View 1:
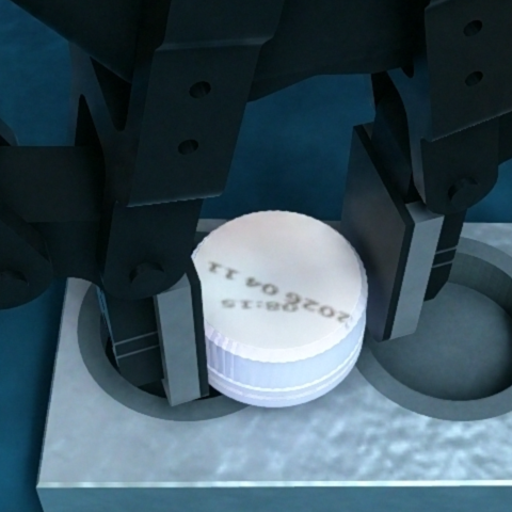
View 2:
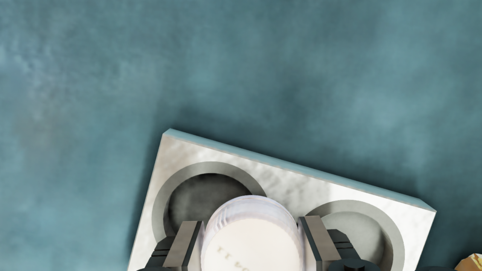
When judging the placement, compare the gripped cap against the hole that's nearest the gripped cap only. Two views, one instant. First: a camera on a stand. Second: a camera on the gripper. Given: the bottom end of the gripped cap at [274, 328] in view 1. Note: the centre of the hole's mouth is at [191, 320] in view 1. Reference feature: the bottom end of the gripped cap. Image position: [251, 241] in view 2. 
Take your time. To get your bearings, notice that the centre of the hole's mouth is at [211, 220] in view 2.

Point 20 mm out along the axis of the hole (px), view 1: [188, 255]
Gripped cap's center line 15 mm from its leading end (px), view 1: [275, 281]
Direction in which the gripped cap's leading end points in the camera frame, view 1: [-0.06, 0.64, 0.77]
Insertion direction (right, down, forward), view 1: [-0.07, 0.64, 0.77]
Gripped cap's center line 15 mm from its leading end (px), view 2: [252, 259]
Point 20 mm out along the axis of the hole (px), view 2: [206, 242]
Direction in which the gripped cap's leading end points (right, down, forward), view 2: [0.01, -0.14, 0.99]
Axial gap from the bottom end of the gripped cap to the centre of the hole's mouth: 1 mm
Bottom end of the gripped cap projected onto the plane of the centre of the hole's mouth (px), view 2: [251, 239]
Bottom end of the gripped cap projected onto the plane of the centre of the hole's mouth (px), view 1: [274, 332]
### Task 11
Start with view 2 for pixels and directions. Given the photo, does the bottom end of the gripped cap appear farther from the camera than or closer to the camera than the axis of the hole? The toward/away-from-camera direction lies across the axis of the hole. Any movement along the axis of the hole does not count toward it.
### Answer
Farther
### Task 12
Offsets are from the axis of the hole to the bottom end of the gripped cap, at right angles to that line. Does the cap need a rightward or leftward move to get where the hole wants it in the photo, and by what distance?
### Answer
Leftward, 14 mm
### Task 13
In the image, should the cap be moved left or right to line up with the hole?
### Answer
Left
